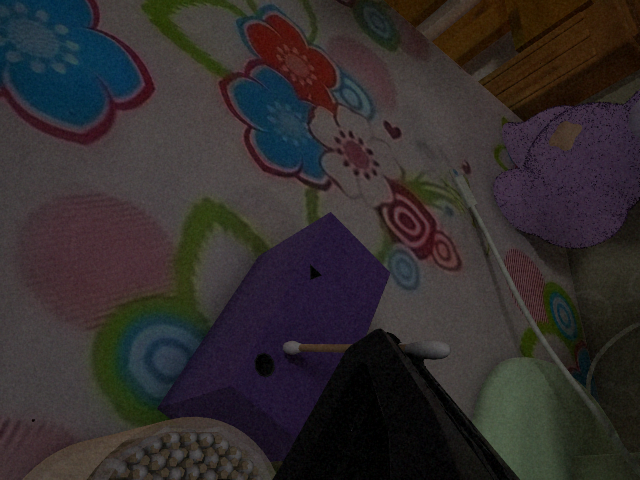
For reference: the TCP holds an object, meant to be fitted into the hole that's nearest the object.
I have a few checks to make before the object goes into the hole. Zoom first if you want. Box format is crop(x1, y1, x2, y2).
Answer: crop(220, 280, 360, 420)
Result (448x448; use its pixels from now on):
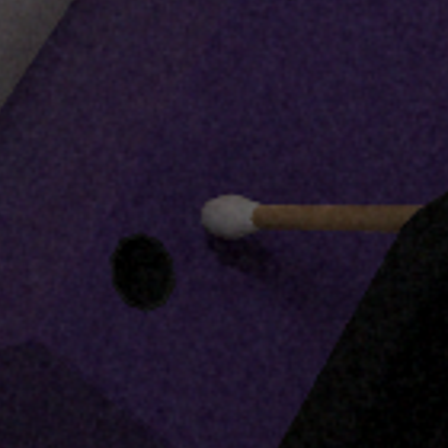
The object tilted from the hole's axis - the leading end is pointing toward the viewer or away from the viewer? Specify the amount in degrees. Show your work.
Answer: Leading end at (208, 216)
30 mm back along its center line: (390, 219)
If it were straight, that would be at (414, 141)
The difference has a component of 40.6 px toward the viewer
At about 8.44 px/mm, that's 40.6 / 8.44 = 4.8 mm
Its tail end leans asin(4.8 / 30) = 9° that way, so its leading end points away from the viewer
Final answer: away, 9°
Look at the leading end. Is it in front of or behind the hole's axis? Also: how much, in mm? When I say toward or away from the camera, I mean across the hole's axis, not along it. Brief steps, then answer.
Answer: Leading end at (208, 216), hole at (143, 271)
Gap along the axis ≈ 4.9 mm
Pushed straight in, it lands at (180, 226)
Its miss has a component of 48.9 px away from the viewer
Scale that way ≈ 8.3 px/mm
Offset = 48.9 / 8.3 = 5.9 mm
Final answer: behind, 5.9 mm
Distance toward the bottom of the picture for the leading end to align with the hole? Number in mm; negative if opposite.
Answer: 2.9
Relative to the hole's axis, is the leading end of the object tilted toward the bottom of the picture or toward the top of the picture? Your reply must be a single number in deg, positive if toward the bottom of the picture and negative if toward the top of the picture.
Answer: -10
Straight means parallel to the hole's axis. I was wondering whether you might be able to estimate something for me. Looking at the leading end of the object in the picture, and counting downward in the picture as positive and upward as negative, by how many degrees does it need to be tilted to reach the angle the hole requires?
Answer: +10°
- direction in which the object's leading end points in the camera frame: [-0.56, 0.16, 0.81]
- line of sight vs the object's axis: 30°
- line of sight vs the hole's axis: 35°
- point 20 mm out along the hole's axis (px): (268, 229)
